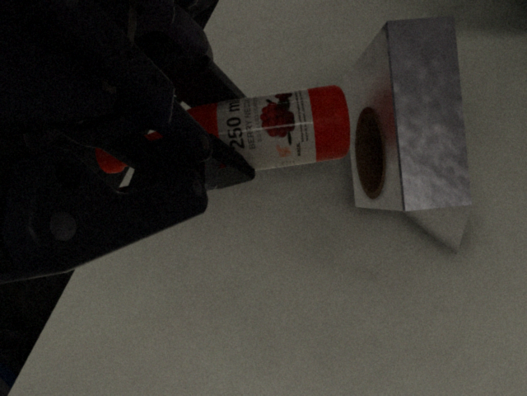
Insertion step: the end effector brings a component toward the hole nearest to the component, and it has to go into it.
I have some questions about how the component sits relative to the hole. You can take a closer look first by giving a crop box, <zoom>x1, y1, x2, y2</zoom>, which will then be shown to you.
<zoom>130, 0, 410, 280</zoom>
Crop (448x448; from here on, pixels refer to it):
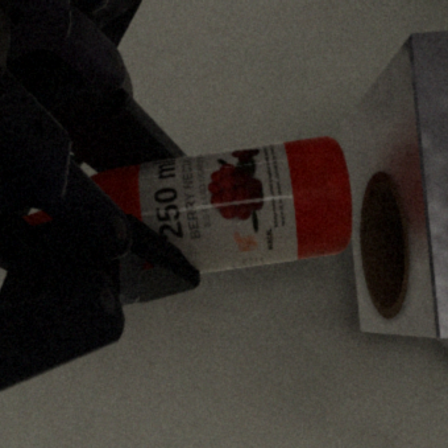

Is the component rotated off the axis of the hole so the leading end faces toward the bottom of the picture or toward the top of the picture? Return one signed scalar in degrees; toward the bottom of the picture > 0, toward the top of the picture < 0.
-3

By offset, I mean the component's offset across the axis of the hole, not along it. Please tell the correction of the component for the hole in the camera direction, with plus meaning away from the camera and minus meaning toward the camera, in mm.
-5.1 mm

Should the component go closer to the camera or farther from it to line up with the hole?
Closer

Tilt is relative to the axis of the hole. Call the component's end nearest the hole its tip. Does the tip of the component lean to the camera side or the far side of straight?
It leans to the camera side, by 5°.

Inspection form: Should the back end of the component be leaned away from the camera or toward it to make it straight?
The back end should be leaned 5° toward the camera.

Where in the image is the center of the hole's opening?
(381, 246)

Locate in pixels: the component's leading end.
(342, 194)

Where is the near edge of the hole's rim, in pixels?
(404, 247)

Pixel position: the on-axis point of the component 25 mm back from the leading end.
(251, 207)

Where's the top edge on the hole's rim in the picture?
(378, 182)

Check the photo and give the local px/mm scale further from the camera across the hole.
1.2

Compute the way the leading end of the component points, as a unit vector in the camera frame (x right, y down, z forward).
[0.99, -0.13, -0.07]

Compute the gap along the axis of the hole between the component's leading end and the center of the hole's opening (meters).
0.0083

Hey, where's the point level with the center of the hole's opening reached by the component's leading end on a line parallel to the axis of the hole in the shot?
(372, 191)
